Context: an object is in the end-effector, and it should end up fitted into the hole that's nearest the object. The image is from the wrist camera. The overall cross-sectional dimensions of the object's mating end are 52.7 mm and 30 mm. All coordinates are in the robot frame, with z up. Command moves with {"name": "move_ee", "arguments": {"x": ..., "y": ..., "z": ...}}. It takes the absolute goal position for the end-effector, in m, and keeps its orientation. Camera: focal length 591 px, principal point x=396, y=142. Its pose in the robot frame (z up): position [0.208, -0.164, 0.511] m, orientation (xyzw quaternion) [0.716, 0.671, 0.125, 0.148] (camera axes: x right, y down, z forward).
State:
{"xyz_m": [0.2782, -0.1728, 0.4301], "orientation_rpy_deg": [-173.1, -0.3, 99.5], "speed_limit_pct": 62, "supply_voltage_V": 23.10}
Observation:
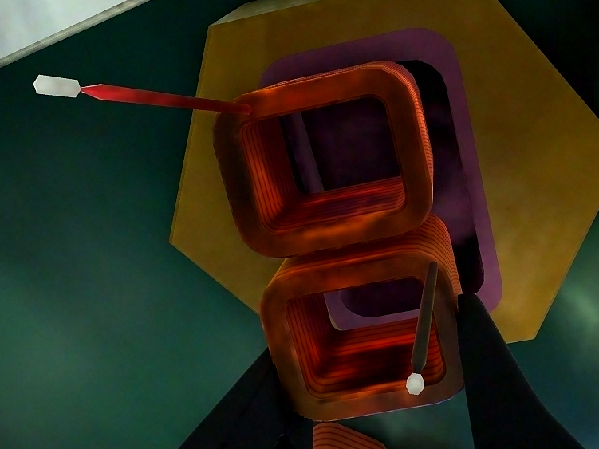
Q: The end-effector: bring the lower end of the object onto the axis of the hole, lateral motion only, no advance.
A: {"name": "move_ee", "arguments": {"x": 0.2801, "y": -0.1683, "z": 0.4301}}
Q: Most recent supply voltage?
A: 23.10 V
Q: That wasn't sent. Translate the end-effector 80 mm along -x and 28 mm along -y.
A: {"name": "move_ee", "arguments": {"x": 0.1982, "y": -0.2008, "z": 0.4301}}
